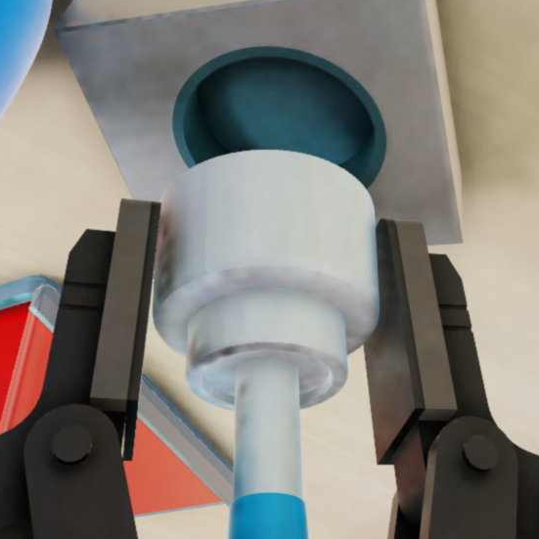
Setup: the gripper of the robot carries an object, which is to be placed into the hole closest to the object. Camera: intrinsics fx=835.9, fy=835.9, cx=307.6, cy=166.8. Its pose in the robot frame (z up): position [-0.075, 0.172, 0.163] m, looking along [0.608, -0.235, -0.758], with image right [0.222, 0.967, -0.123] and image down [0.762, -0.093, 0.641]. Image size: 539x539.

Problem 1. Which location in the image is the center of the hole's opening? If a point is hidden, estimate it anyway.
(278, 138)
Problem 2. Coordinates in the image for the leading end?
(266, 218)
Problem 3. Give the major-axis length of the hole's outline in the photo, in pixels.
194 px
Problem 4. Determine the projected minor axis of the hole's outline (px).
150 px
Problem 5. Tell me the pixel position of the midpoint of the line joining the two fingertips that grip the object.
(266, 263)
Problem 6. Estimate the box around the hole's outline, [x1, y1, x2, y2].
[183, 56, 375, 209]
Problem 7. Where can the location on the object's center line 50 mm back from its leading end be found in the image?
(269, 493)
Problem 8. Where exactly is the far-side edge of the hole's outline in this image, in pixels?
(262, 206)
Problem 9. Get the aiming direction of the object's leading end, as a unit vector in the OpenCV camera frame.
[-0.04, -0.77, 0.64]
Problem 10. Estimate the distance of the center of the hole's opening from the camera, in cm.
17.8 cm
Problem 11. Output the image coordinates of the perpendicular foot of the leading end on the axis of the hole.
(256, 229)
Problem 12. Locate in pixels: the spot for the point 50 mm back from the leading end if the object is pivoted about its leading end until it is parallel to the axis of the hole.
(209, 464)
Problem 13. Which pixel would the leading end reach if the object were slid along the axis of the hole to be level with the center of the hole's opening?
(287, 128)
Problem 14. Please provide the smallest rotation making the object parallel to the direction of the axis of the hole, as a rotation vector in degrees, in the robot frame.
[7, -12, 0]
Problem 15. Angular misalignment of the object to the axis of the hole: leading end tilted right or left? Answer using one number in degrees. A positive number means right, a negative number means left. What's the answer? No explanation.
-11
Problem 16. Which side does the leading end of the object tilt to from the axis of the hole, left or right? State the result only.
Left
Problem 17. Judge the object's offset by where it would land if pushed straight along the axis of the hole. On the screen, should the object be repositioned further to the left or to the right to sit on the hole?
It should be repositioned further to the left.
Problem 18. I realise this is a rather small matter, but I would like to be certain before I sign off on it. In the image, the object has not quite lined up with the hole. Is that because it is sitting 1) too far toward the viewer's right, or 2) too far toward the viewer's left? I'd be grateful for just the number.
1
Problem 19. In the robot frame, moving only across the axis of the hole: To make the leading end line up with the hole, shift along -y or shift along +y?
-y
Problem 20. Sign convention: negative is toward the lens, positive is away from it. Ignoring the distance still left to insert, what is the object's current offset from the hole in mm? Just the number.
-3
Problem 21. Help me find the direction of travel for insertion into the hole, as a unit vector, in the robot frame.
[0.00, 0.00, -1.00]
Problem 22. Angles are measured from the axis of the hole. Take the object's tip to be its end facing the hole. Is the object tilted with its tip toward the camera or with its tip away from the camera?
It's tilted 8° with its tip toward the camera.
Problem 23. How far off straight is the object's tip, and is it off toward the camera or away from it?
8°, toward the camera
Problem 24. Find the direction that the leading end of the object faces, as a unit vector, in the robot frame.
[-0.21, -0.12, -0.97]
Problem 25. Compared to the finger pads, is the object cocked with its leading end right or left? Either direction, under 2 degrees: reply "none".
none
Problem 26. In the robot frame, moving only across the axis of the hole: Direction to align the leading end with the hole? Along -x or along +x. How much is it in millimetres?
+x, 2 mm
